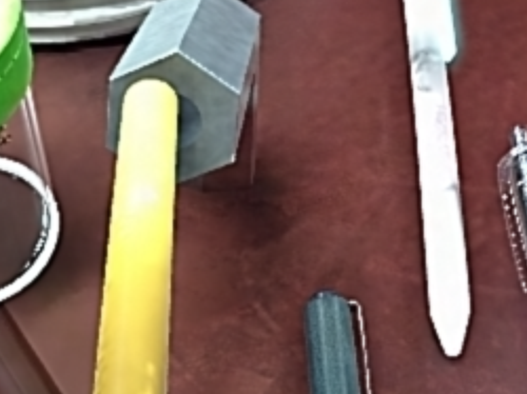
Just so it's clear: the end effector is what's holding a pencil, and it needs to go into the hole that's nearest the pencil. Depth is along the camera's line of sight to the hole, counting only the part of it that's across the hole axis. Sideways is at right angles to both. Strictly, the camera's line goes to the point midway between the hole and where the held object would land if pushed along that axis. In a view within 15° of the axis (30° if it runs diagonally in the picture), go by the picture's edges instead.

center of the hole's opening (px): [171, 121]
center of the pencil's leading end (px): [151, 102]
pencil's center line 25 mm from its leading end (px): [144, 188]
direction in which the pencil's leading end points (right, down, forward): [0.00, -0.74, 0.68]
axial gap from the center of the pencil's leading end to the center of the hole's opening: 2.9 mm
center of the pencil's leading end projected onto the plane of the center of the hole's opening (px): [153, 97]

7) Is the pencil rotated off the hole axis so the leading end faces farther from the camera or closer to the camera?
closer

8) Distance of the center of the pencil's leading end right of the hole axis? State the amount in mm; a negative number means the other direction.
-4.7

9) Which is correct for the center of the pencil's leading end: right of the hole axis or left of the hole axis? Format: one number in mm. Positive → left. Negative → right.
4.7

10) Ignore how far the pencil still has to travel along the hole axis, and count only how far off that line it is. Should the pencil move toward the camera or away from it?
away

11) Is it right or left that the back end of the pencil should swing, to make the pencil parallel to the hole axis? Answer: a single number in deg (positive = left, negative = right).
11

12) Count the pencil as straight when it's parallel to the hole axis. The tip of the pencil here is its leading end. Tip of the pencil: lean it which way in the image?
Right
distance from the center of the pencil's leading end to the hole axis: 5.6 mm
